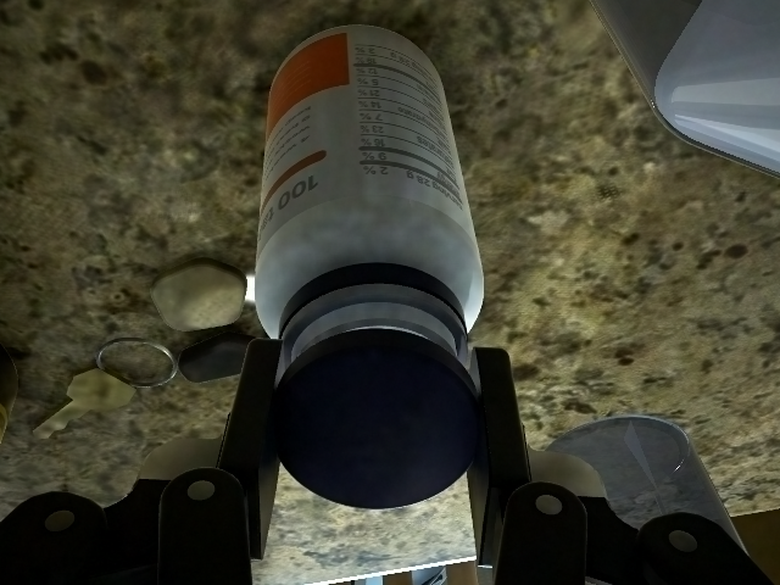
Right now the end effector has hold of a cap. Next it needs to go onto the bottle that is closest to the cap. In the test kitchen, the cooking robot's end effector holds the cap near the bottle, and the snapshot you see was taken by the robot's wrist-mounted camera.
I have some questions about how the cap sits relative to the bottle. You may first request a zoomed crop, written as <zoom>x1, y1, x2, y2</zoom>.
<zoom>190, 220, 520, 550</zoom>
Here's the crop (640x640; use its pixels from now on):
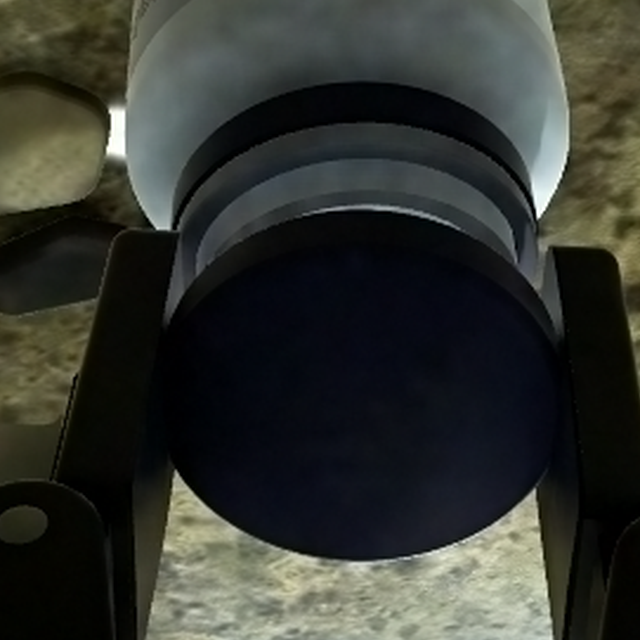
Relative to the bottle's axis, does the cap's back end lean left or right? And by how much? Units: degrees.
3° left
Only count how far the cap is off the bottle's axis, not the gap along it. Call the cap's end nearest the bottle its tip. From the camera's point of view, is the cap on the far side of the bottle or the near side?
The near side
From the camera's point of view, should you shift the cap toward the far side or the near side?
The far side
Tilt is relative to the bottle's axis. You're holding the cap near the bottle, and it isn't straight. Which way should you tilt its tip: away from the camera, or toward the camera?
toward
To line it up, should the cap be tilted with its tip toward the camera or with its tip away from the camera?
Tilt it 13° with its tip toward the camera.
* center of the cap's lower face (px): (361, 374)
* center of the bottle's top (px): (359, 303)
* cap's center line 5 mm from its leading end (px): (361, 408)
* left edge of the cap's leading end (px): (163, 380)
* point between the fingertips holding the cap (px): (362, 309)
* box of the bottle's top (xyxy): [195, 190, 520, 401]
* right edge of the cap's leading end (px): (561, 367)
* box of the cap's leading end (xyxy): [163, 208, 560, 519]
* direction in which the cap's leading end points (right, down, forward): [0.00, -0.52, 0.86]
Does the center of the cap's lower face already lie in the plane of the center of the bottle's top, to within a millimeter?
no
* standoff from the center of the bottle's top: 9 mm
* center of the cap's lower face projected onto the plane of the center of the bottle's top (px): (356, 299)
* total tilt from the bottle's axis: 14°
